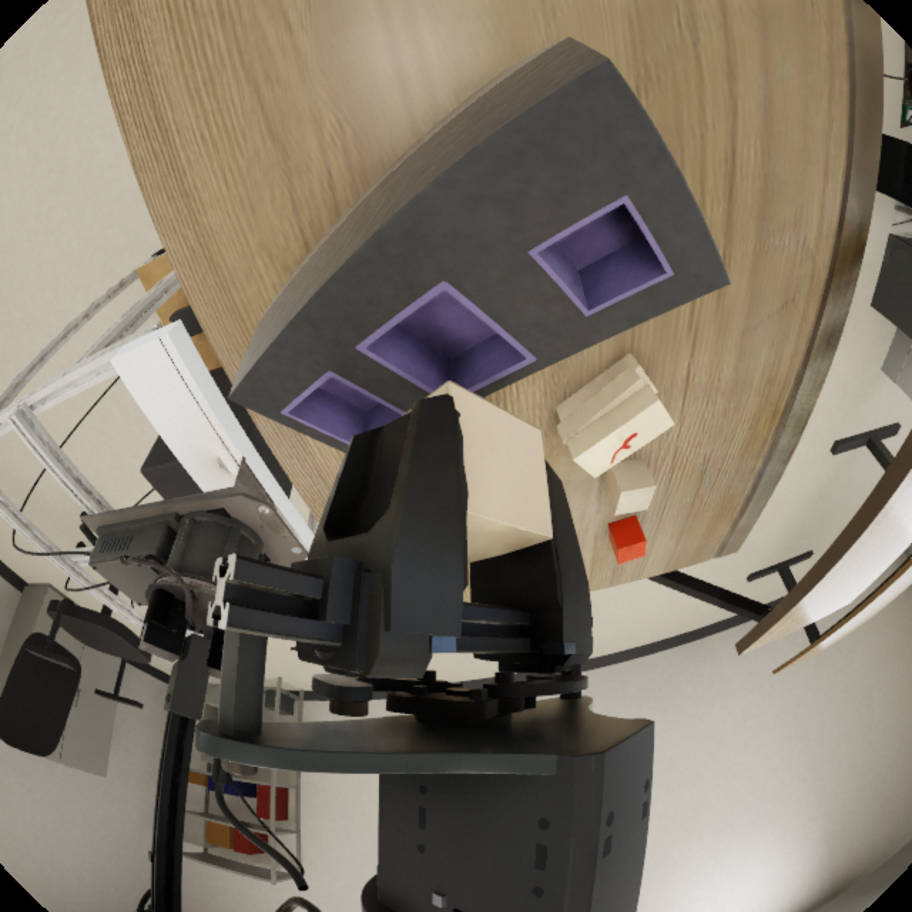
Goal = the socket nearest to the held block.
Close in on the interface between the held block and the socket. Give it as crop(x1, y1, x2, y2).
crop(380, 250, 670, 540)
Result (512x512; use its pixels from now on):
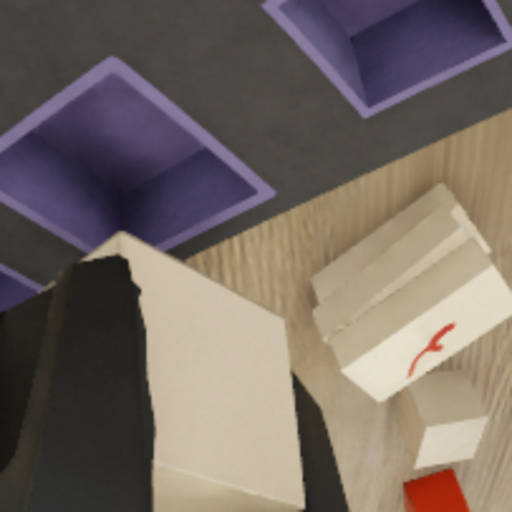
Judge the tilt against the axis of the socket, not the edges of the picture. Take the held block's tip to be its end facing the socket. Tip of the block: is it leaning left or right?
Left.
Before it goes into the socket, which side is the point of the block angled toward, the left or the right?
It's angled toward the left.
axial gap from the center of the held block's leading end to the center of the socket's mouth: 25.9 mm
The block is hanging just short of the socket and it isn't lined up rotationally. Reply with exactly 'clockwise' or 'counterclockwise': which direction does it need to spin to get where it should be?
clockwise
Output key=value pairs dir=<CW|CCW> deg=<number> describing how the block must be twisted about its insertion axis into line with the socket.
dir=CW deg=6
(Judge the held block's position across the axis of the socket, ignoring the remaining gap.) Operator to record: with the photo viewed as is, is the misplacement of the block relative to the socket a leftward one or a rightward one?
Rightward
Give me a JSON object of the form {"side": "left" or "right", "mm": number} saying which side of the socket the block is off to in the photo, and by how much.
{"side": "right", "mm": 4.6}
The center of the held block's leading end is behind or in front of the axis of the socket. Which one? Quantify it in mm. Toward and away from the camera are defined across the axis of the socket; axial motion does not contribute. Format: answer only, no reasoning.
in front, 0.4 mm
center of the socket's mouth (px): [116, 181]
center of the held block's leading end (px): [138, 318]
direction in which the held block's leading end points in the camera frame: [-0.01, -0.87, 0.49]
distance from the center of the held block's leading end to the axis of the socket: 4.6 mm
